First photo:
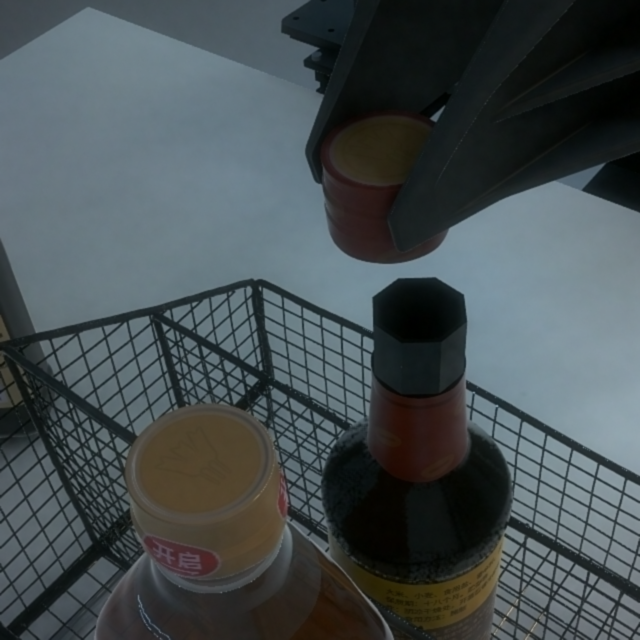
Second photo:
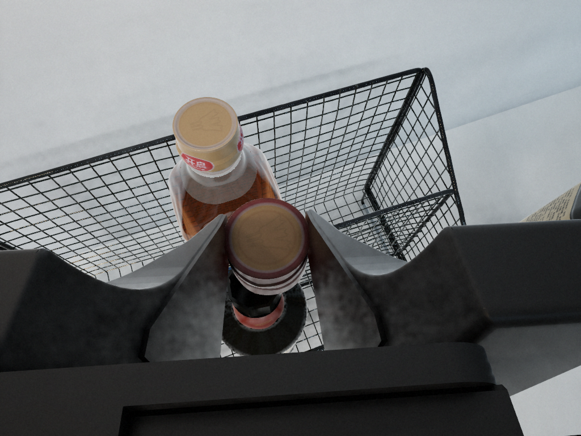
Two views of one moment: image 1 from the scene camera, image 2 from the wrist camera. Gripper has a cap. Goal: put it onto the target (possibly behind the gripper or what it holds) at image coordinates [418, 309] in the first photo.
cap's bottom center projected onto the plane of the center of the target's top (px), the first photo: [390, 298]
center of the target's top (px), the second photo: [253, 281]

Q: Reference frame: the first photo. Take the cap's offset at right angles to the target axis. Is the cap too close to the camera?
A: No.
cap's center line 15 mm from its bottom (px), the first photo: [387, 179]
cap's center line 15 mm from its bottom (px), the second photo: [267, 245]
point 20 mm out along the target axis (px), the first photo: [419, 253]
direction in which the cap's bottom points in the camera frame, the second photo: [-0.01, 0.42, 0.91]
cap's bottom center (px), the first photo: [389, 225]
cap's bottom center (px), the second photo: [269, 258]

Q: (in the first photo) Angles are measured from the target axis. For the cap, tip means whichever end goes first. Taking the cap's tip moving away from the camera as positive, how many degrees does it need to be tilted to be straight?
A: -2.1°

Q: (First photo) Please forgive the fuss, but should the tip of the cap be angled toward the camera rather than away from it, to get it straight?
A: Yes
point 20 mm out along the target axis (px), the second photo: [250, 271]

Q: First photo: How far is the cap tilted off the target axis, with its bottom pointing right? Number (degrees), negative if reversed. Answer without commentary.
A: 1.2
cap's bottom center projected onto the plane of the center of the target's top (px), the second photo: [270, 273]

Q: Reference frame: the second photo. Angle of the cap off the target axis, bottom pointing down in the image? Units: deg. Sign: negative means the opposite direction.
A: 2.3

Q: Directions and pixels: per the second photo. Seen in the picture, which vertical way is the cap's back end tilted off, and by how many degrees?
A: Up, 2.3°
